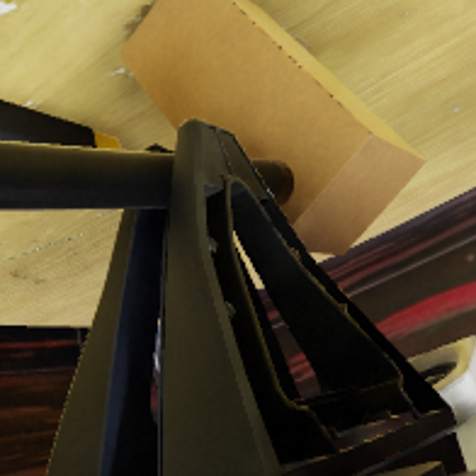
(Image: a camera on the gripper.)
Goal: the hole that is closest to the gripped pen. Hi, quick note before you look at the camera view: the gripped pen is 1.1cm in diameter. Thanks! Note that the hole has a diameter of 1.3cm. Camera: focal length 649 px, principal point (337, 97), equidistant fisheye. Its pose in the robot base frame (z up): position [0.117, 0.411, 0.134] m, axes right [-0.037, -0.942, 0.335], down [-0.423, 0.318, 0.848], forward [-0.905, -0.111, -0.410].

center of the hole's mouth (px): (272, 184)
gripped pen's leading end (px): (267, 181)
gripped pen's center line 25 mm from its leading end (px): (204, 180)
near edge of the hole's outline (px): (293, 190)
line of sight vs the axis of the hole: 32 deg
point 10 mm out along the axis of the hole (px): (250, 179)
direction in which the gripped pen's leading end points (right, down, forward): [0.46, 0.11, 0.88]
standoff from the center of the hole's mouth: 0.4 cm
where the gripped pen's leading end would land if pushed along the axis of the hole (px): (275, 183)
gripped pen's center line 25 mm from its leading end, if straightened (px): (207, 165)
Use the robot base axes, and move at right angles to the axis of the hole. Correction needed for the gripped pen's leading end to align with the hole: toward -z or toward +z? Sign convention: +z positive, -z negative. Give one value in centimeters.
0.0
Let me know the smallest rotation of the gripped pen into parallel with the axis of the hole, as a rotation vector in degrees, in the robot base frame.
[-3, 6, -5]
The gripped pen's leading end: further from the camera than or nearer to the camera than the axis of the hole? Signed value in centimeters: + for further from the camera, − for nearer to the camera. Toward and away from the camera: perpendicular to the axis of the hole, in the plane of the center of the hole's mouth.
-0.1
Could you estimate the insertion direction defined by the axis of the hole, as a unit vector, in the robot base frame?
[-0.91, -0.42, 0.00]
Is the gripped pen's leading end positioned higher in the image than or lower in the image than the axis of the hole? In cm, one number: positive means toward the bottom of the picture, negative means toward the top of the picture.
0.0
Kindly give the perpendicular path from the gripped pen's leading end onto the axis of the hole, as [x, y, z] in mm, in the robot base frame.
[-0.4, 0.8, -0.1]
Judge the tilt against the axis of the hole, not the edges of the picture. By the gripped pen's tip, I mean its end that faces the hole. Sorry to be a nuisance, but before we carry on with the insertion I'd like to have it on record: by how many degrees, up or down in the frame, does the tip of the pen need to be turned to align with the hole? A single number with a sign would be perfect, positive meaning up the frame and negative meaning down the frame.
-8°
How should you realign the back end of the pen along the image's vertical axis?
Tilt it up
